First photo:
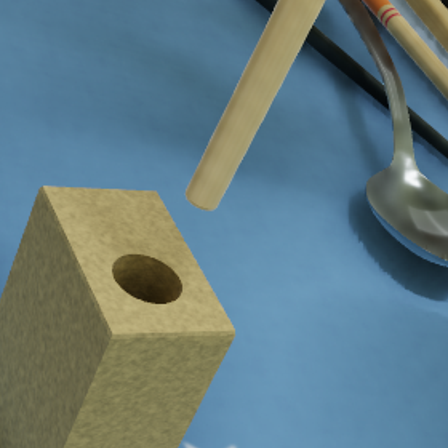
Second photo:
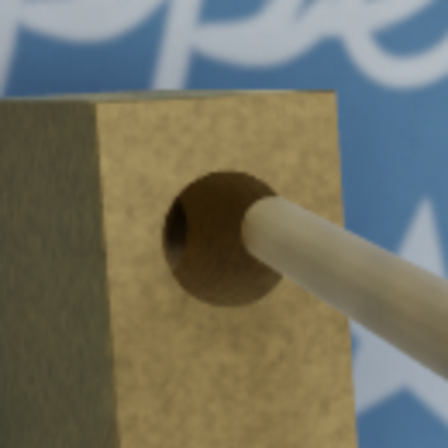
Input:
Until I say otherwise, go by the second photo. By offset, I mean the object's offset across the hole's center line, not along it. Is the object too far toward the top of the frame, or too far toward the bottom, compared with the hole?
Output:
Too far toward the top

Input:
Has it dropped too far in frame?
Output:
No

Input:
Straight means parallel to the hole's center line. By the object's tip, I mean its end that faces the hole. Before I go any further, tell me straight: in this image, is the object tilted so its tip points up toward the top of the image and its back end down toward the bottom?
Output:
Yes

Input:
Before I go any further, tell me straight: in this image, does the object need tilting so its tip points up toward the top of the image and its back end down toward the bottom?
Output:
No

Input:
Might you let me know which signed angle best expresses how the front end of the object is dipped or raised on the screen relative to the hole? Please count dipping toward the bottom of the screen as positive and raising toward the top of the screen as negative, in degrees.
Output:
-6°

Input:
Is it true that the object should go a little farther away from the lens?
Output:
Yes

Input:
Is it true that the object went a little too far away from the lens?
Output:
No

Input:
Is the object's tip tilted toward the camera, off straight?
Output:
No.

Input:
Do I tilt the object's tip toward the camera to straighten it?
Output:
Yes.

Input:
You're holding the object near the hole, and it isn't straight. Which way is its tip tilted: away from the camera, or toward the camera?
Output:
away
